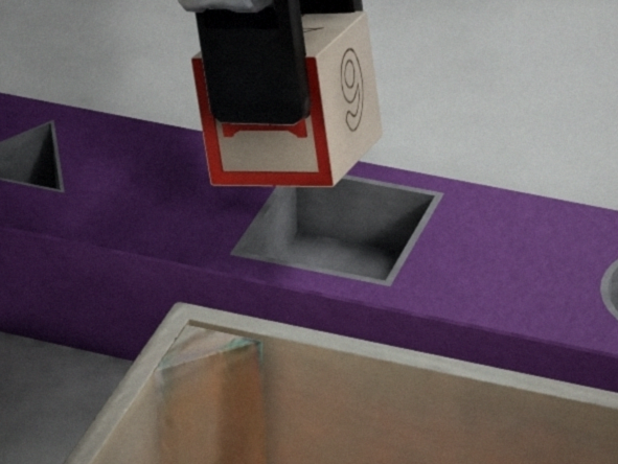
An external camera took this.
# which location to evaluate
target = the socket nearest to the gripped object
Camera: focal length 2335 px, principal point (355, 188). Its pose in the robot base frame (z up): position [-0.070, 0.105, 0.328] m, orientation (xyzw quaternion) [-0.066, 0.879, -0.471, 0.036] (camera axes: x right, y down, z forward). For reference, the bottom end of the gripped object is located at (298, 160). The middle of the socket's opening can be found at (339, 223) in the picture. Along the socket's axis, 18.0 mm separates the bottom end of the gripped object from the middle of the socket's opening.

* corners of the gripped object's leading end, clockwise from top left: (211, 185), (265, 135), (383, 136), (333, 187)
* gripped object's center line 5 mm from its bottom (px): (295, 139)
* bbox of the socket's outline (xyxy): [239, 169, 435, 281]
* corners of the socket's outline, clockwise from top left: (296, 169), (435, 195), (385, 281), (239, 251)
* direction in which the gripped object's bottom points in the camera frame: [0.13, 0.92, 0.36]
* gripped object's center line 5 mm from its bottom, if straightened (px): (297, 141)
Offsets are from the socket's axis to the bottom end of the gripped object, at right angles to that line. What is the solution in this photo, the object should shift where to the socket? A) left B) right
B
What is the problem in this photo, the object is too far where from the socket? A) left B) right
A
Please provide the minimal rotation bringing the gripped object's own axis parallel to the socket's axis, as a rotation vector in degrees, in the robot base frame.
[-11, -9, 0]
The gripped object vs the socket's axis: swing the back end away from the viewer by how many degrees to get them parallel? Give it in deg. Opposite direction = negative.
-12
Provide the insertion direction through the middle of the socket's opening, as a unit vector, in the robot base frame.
[0.00, 0.00, -1.00]
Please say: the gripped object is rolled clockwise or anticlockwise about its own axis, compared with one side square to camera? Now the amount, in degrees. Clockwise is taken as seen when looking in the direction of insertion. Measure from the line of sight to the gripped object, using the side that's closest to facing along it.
25 degrees clockwise
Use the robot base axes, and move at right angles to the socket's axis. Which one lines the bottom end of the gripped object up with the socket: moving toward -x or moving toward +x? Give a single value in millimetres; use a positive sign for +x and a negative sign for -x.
-8.5
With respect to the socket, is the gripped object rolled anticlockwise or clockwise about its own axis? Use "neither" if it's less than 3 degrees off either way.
neither
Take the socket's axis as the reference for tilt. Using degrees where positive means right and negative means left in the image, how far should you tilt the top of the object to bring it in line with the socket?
7°
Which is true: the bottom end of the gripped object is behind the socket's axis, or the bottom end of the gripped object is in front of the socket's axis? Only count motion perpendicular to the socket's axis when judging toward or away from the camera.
in front
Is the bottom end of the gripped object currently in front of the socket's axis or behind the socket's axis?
in front
